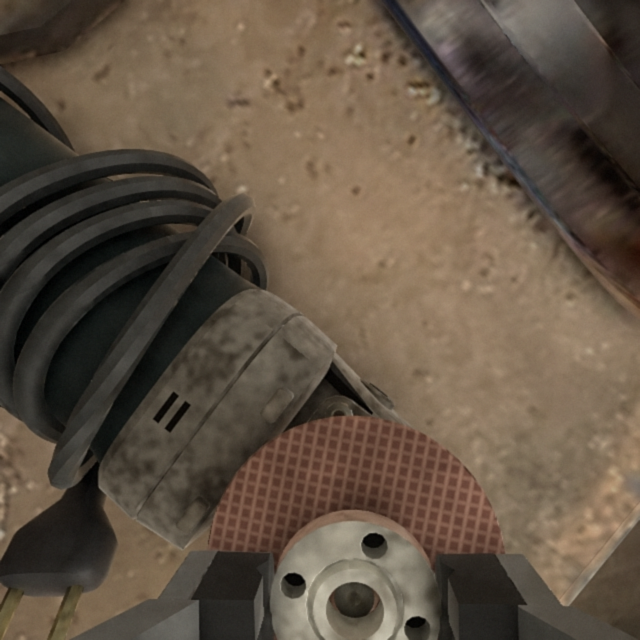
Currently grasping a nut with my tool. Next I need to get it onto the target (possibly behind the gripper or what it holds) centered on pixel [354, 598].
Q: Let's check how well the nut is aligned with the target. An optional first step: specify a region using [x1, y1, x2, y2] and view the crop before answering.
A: [230, 360, 510, 640]
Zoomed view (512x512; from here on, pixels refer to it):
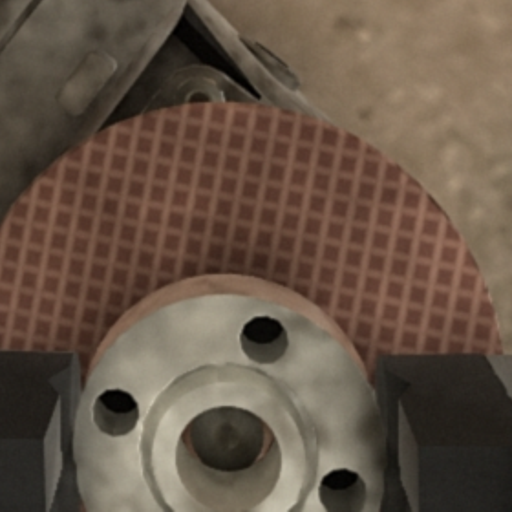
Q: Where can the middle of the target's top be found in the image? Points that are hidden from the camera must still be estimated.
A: (227, 435)
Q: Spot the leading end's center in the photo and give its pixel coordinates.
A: (227, 422)
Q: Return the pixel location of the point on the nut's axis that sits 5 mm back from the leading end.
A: (228, 452)
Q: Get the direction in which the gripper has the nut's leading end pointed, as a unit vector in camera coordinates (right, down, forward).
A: [0.06, 0.01, 1.00]
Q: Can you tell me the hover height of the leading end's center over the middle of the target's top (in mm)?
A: 1.4 mm
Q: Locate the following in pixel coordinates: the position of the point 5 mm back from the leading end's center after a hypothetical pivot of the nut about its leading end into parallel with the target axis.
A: (228, 452)
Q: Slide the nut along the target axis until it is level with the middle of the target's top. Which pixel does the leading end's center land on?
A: (227, 414)
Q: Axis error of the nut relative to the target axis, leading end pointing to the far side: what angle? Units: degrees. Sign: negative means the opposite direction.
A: 0
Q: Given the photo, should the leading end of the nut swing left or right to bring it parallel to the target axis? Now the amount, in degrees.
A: 0 degrees
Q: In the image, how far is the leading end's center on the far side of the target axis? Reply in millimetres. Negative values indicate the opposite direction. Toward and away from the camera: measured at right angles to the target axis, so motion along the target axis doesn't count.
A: -2.2
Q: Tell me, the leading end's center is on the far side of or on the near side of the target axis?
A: Near side
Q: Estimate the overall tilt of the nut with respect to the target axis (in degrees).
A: 1 degree
